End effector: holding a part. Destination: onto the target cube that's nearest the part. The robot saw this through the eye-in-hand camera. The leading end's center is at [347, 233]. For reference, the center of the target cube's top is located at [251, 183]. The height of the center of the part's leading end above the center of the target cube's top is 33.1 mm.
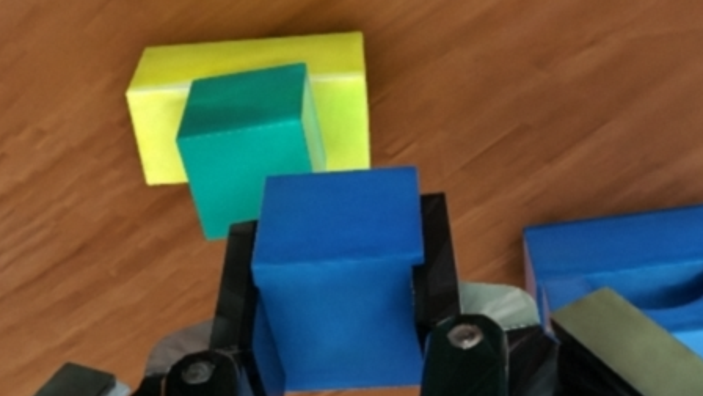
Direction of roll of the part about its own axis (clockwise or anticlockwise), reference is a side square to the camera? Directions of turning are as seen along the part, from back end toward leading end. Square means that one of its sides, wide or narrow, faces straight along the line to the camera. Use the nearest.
Anticlockwise
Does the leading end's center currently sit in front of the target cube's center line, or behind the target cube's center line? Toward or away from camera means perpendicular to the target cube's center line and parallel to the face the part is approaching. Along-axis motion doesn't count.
In front
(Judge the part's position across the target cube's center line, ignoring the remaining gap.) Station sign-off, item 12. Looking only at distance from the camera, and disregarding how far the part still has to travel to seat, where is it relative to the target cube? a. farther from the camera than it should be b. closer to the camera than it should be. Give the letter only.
b
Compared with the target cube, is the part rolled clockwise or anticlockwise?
Clockwise
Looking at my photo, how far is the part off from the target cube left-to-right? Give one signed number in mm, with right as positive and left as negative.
+21.2 mm
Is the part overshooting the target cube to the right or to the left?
right
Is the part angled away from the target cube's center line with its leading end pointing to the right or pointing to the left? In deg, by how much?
Right, 1°
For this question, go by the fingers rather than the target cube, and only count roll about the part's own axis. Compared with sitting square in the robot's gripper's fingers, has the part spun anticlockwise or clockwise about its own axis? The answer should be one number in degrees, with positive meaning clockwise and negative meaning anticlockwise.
6
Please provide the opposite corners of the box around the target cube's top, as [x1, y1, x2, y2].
[173, 119, 325, 242]
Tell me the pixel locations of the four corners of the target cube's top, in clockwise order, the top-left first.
[173, 138], [301, 119], [325, 225], [205, 242]
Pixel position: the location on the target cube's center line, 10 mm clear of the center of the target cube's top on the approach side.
[247, 207]
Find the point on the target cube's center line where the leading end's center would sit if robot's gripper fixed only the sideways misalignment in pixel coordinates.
[238, 270]
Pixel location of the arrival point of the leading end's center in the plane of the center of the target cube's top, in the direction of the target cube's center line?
[347, 148]
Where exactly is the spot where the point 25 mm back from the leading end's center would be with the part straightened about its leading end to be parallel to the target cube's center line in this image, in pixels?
[347, 314]
